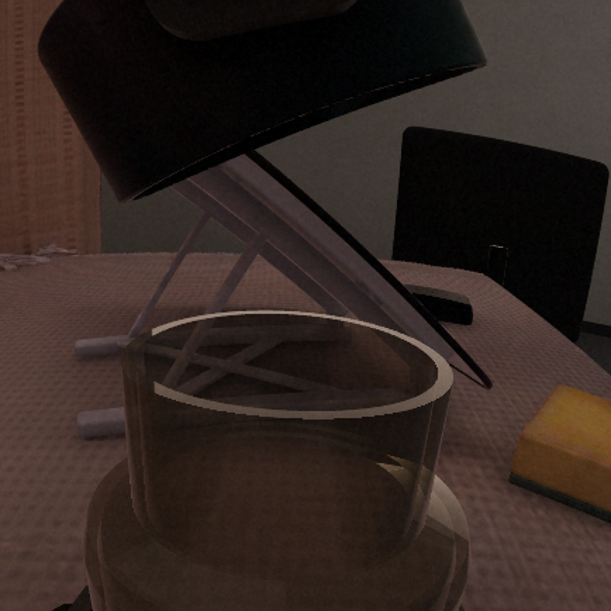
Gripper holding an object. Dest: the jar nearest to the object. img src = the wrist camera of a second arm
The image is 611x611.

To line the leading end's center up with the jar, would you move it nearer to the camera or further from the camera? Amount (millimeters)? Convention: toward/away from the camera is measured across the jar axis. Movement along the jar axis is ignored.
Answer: 0.9 mm nearer
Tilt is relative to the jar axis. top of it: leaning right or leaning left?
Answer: left
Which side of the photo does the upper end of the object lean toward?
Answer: The left.
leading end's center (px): (300, 125)
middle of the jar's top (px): (287, 351)
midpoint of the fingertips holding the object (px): (267, 51)
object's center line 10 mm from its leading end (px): (273, 69)
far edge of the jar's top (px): (290, 310)
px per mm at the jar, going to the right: 6.0
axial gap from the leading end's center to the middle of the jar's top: 37.7 mm
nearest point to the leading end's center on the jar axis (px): (298, 125)
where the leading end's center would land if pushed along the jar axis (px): (290, 349)
